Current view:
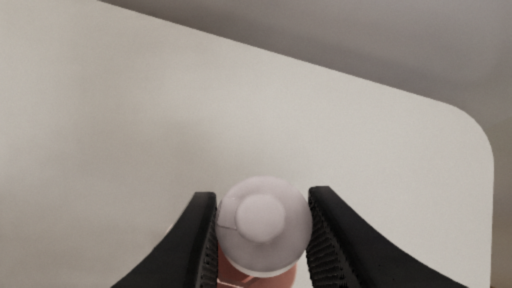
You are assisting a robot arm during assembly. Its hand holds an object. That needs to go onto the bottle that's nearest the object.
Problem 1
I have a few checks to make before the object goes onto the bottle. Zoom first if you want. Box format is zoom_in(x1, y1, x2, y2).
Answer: zoom_in(180, 118, 350, 288)
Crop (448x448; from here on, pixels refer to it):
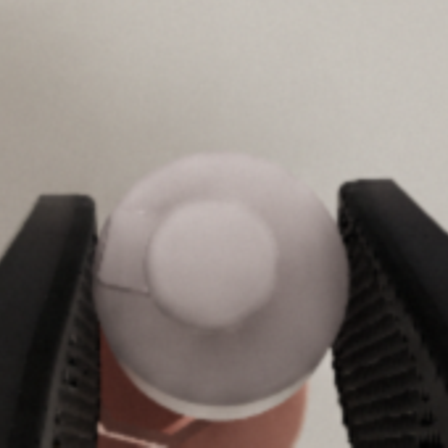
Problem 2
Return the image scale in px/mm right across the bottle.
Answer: 8.8
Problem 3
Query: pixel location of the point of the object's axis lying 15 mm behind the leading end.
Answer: (220,269)
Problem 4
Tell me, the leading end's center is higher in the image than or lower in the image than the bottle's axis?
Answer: Higher
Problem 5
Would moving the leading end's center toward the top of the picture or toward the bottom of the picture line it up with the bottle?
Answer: Down
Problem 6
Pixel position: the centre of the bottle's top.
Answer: (161,353)
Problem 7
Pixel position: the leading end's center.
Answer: (218,300)
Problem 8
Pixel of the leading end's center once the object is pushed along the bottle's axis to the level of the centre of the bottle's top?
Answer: (209,306)
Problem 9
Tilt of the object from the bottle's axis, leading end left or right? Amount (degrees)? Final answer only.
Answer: Right, 10 deg
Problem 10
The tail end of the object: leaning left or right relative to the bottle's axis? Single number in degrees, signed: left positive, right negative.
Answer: 10
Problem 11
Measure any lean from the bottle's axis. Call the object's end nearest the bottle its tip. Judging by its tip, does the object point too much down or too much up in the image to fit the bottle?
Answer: down
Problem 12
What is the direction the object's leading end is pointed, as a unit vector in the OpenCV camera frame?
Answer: [0.00, 0.39, 0.92]
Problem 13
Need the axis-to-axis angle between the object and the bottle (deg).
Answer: 11 deg
